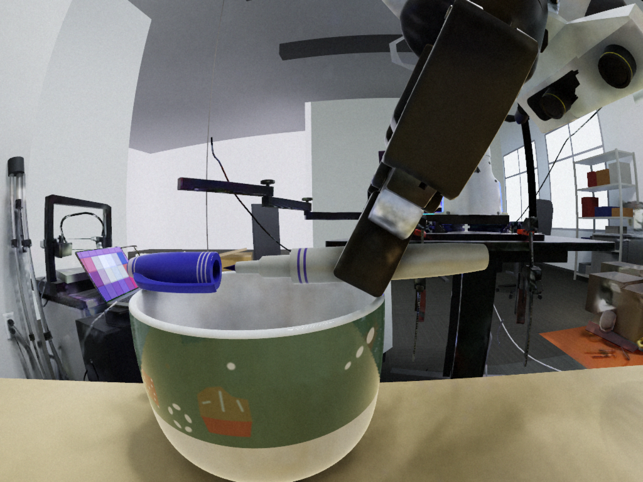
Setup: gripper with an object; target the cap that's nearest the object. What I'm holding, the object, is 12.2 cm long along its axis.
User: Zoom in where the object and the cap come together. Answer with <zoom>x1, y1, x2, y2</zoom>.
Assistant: <zoom>190, 220, 290, 320</zoom>
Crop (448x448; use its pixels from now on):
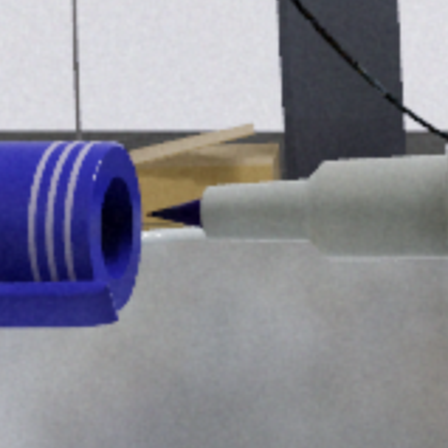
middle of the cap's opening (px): (117, 228)
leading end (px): (142, 214)
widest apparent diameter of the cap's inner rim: 103 px
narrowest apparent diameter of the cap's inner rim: 33 px
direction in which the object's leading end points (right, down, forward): [-0.99, 0.05, 0.11]
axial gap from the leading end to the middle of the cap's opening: 2.8 mm
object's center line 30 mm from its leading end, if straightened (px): (422, 219)
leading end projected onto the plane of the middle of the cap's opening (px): (117, 213)
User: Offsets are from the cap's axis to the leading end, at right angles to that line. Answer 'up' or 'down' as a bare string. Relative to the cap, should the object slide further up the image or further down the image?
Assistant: down
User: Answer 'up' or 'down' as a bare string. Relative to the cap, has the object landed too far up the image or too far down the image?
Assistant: up
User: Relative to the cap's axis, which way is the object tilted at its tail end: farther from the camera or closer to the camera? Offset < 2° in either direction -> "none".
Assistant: closer
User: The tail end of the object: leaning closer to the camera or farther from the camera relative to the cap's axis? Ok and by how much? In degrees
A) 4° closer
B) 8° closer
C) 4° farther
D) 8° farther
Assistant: B
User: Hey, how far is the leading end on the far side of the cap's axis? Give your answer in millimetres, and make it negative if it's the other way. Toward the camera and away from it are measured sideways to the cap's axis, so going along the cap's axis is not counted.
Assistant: 0.1
